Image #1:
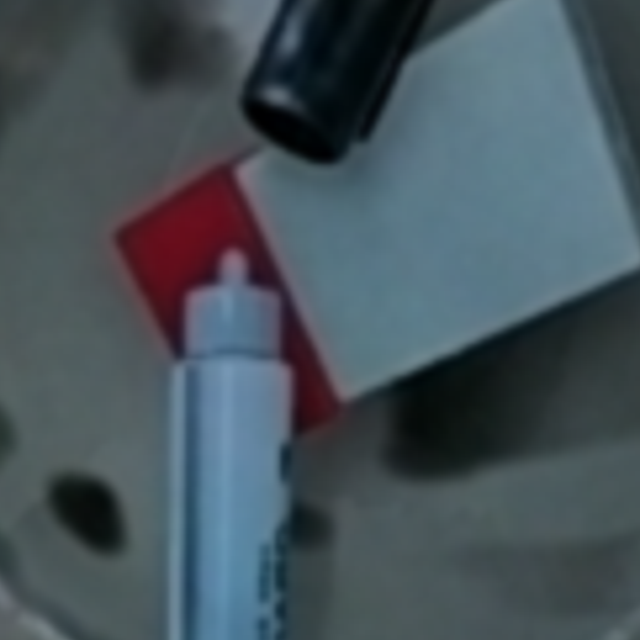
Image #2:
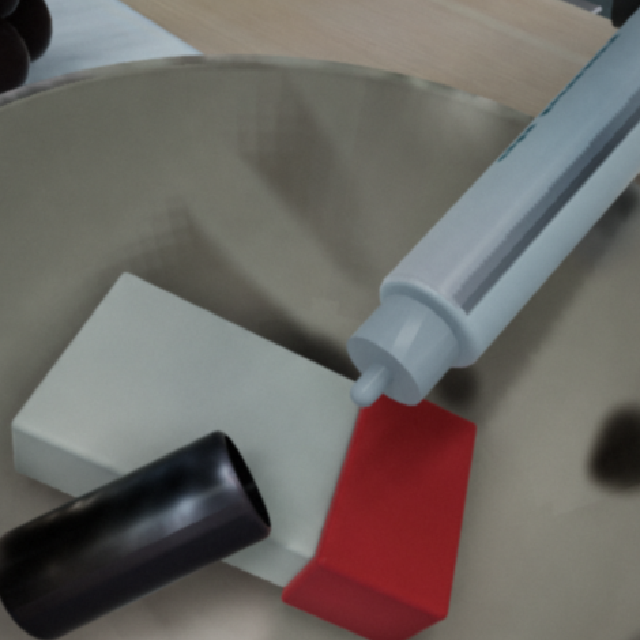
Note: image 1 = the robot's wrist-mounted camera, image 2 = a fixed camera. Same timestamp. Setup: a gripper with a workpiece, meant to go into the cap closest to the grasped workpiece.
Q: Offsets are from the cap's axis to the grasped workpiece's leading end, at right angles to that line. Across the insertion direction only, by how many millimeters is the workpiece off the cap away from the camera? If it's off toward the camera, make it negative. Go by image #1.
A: -5.0 mm
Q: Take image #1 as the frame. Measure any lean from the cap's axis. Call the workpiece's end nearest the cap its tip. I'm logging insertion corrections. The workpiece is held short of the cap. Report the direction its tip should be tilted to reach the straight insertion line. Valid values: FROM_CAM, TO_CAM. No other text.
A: TO_CAM
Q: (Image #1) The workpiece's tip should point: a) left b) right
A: b
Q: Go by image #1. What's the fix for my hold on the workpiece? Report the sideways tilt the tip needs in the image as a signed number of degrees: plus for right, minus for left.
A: 25°
